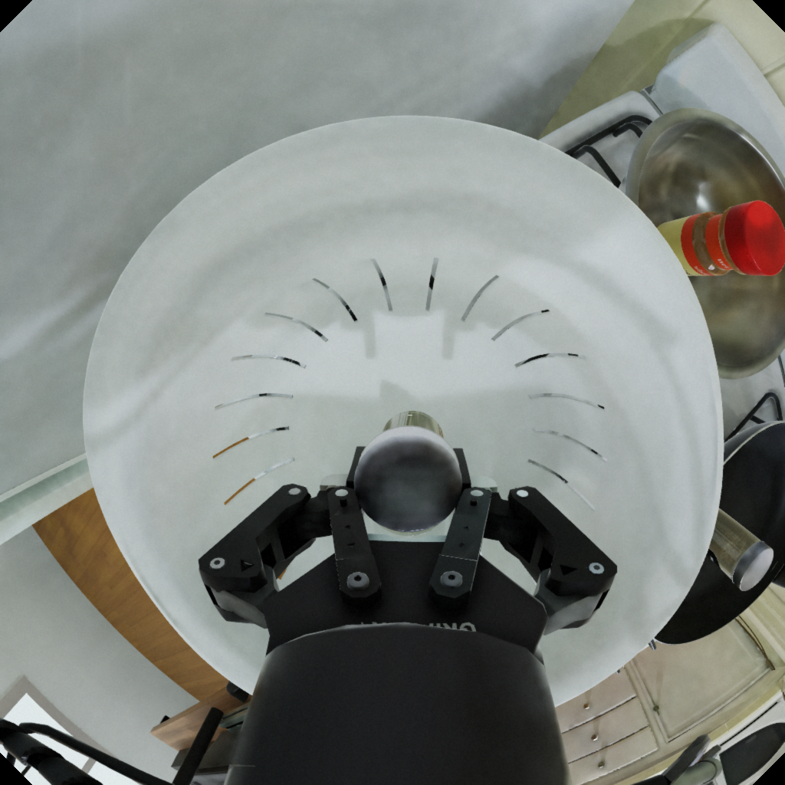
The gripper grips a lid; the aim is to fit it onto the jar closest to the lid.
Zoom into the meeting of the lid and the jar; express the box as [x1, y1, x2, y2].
[300, 360, 520, 580]
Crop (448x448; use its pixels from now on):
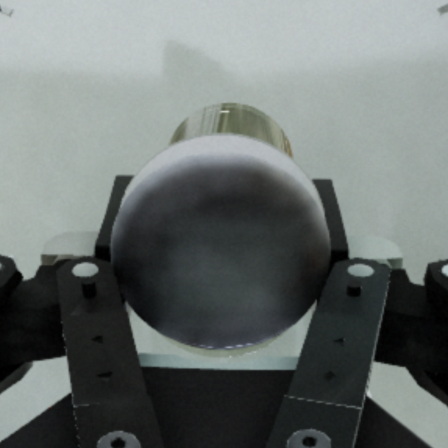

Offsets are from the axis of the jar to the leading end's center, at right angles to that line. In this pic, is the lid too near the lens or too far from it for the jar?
Too near

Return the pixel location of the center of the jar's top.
(220, 289)

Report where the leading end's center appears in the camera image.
(221, 231)

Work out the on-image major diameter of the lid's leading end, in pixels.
207

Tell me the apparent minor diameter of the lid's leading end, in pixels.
188

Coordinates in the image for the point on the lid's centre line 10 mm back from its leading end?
(220, 250)

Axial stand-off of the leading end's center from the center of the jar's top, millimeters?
3.5 mm

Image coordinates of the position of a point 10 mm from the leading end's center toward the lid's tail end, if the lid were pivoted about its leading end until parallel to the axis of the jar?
(220, 252)

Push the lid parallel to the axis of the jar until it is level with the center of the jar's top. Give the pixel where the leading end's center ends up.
(221, 225)
